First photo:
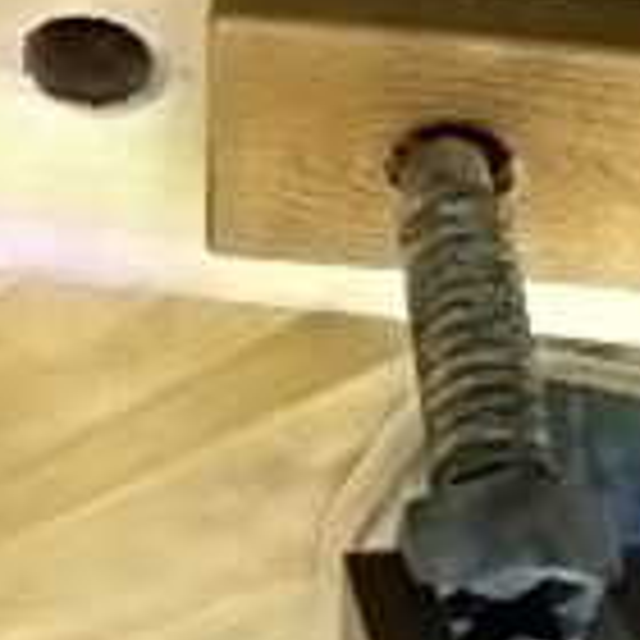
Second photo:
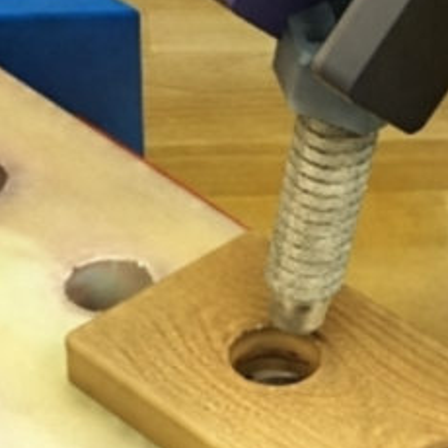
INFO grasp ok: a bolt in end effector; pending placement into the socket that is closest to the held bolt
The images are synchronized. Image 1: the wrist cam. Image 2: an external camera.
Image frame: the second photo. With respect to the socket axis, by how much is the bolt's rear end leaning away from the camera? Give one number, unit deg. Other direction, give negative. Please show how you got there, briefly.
If it were straight, the bolt would be seen about 51° from end-on
It's seen about 48° from end-on
Its rear end leans 51 - 48 = 3° towards the camera, so its leading end points away from the camera
Answer: -3
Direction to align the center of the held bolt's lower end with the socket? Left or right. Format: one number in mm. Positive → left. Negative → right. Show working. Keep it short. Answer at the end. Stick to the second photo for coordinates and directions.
Leading end at [295, 317], socket at [275, 354]
Gap along the axis ≈ 3.3 mm
Pushed straight in, it lands at [294, 334]
Its miss has a component of 18.4 px right
Scale that way ≈ 6.81 px/mm
Offset = 18.4 / 6.81 = 2.7 mm
Answer: 2.7
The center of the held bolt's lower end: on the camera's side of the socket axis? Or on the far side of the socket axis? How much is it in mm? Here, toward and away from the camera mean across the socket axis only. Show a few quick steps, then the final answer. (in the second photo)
The second photo: leading end at [295, 317], socket at [275, 354]
The first photo: leading end at [443, 161], socket at [450, 168]
Let g be the gap along the axis, d the offset away from the second photo's camera, and s the offset to the right in the second photo
s ≈ 2.7 mm
In the second photo it looks 5.5 mm out along the axis: 0.77 g + 0.64 d = 5.5
In the first photo it looks -0.7 mm out along the axis: 0.79 g - 0.49 d - 0.38 s = -0.7
Solving: g = 3.3 mm, d = 4.6 mm
Answer: Far side, 4.6 mm
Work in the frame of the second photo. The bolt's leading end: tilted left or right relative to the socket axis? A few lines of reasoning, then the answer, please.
Leading end at [295, 317]
30 mm back along its center line: [329, 157]
If it were straight, that would be at [300, 146]
The difference has a component of 29.1 px right
At about 7.32 px/mm, that's 29.1 / 7.32 = 4.0 mm
Its rear end leans asin(4.0 / 30) = 8° that way, so its leading end points left
Answer: Left
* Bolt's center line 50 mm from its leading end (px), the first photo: [509, 610]
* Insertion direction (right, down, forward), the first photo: [0.13, -0.85, 0.52]
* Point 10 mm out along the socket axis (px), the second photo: [276, 300]
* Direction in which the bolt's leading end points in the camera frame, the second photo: [-0.14, 0.74, 0.66]
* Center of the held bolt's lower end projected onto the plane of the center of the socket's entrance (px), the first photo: [444, 135]
